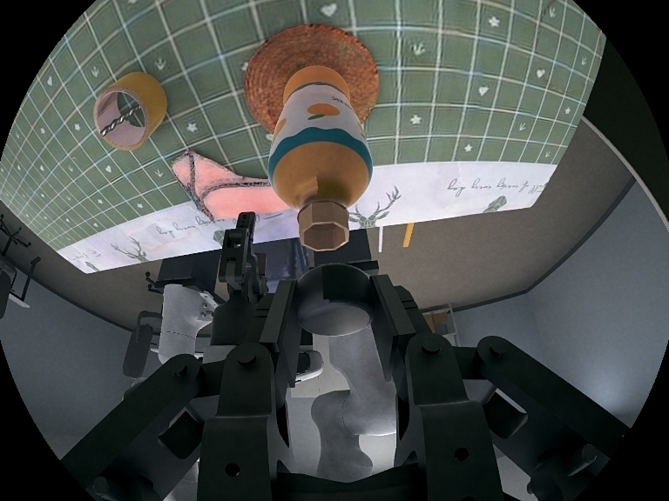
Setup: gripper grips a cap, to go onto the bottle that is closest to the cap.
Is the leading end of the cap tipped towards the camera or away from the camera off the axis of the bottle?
Away
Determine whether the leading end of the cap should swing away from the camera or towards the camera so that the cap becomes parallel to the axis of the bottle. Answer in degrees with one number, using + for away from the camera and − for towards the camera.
-13
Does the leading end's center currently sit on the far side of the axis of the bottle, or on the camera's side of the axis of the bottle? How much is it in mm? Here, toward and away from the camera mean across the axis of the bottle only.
0 mm
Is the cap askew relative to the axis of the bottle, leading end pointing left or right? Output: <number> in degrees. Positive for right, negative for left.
1
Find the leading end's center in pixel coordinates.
(333, 284)
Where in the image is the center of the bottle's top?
(324, 237)
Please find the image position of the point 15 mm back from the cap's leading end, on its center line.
(335, 316)
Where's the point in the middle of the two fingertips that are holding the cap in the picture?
(335, 305)
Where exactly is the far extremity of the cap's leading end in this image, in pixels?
(334, 303)
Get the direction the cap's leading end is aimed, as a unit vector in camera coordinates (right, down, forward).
[-0.06, -0.71, 0.70]
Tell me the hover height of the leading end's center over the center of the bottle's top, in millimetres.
24 mm
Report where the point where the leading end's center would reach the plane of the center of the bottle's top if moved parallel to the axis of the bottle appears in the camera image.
(329, 237)
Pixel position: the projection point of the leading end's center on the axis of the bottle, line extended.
(327, 285)
